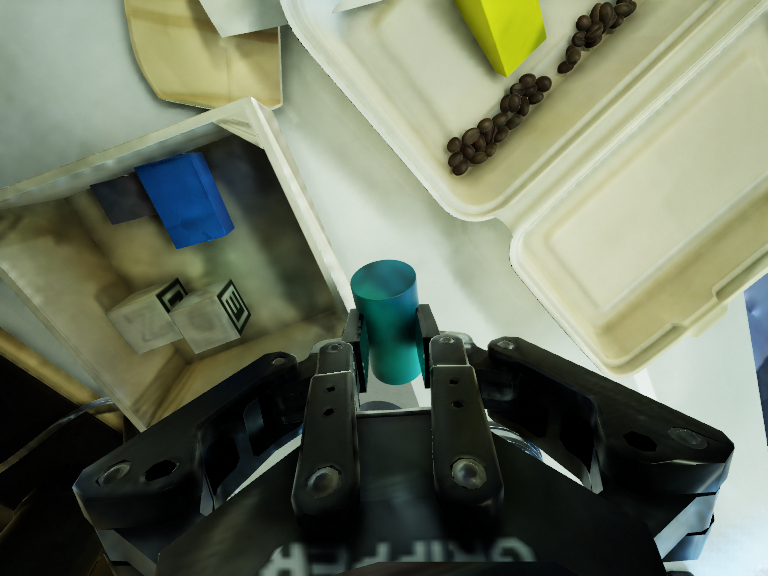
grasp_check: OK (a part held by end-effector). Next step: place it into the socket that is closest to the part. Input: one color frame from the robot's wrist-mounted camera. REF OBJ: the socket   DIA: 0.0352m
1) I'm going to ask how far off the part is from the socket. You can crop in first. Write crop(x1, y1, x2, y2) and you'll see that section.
crop(220, 220, 530, 530)
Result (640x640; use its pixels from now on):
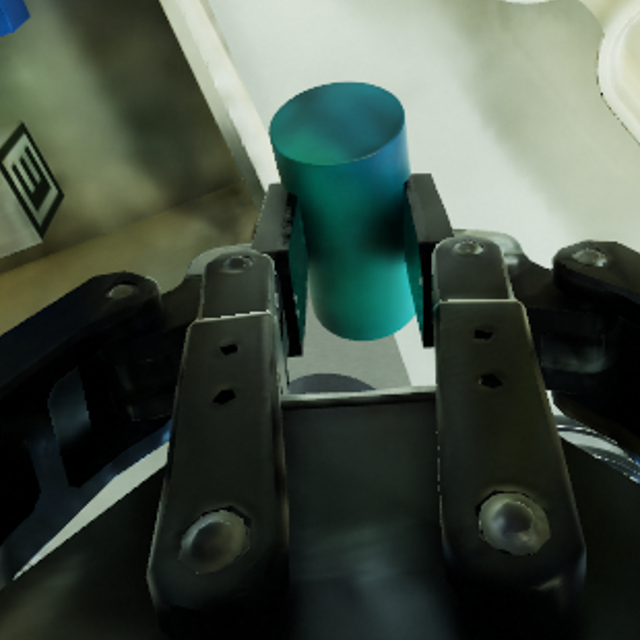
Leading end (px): [366, 295]
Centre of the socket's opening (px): [334, 416]
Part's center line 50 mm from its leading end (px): [340, 150]
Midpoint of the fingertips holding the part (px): [353, 218]
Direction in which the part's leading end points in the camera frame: [0.14, 0.78, 0.62]
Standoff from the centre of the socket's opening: 37 mm
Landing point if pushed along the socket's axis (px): [347, 404]
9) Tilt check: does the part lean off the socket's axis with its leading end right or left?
Right
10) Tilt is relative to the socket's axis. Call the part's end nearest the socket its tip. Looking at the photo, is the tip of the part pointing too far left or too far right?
It's pointing too far right.
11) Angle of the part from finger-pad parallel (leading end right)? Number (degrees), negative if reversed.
3.8
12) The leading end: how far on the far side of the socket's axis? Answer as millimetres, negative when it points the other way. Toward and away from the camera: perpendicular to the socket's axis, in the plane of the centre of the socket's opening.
6
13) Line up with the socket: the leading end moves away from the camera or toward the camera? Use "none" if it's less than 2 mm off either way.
Toward
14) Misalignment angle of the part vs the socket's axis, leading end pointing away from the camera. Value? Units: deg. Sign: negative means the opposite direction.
19.8
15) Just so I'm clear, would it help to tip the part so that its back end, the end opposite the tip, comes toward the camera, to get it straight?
No
